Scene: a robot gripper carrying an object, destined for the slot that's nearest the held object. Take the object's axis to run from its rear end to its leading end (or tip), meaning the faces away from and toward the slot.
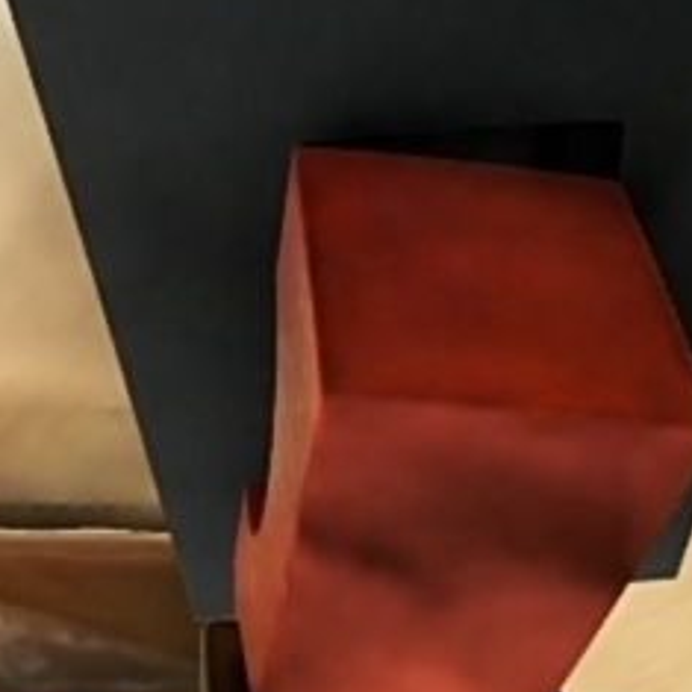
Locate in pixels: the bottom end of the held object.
(400, 395)

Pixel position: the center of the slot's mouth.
(462, 362)

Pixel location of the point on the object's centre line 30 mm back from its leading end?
(427, 588)

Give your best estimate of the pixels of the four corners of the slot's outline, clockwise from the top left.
(297, 143), (624, 120), (568, 519), (339, 538)

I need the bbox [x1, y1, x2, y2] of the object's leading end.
[233, 141, 620, 568]

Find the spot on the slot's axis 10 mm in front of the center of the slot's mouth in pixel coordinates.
(474, 418)

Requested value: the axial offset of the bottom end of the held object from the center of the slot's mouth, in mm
6.3 mm

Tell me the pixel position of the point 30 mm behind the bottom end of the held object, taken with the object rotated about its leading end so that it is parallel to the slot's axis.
(430, 589)

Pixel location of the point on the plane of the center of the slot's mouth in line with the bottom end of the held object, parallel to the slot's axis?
(393, 360)

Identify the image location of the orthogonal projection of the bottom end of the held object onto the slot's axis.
(469, 397)

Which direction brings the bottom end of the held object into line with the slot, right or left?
Right

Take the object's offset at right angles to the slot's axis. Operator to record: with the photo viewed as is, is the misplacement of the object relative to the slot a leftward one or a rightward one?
Leftward

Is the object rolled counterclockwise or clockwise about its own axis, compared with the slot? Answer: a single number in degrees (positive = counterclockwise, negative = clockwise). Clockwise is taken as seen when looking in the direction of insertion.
-12

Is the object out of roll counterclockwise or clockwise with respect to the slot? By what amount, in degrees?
Clockwise, 12°
